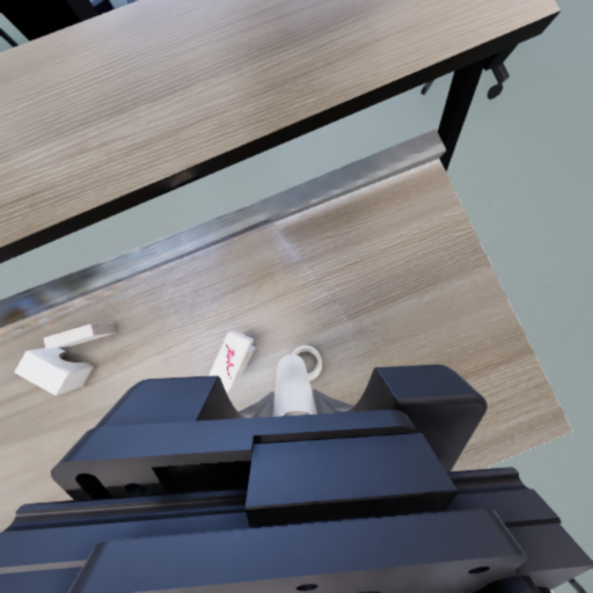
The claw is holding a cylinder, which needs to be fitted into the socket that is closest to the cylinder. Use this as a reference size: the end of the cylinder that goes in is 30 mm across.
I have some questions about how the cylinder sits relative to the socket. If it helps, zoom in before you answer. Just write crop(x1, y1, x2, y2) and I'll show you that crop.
crop(230, 340, 360, 470)
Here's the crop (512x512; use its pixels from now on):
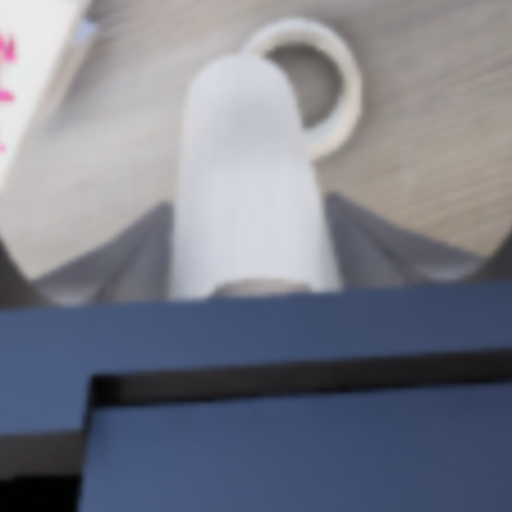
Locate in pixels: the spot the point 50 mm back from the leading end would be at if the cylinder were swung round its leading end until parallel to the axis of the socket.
[230, 182]
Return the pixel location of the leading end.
[240, 108]
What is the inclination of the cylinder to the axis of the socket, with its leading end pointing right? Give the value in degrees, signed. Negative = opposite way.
-4.2
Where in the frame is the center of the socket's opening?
[295, 94]
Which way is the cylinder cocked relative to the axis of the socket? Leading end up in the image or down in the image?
Up
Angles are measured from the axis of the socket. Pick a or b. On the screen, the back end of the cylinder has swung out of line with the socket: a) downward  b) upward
a
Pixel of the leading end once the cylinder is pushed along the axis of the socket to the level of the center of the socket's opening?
[246, 72]
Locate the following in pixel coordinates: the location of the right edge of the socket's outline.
[348, 94]
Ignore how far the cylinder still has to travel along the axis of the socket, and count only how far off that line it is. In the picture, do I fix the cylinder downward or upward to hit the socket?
Fix it downward in the picture.
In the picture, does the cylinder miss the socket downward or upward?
It misses upward in the picture.
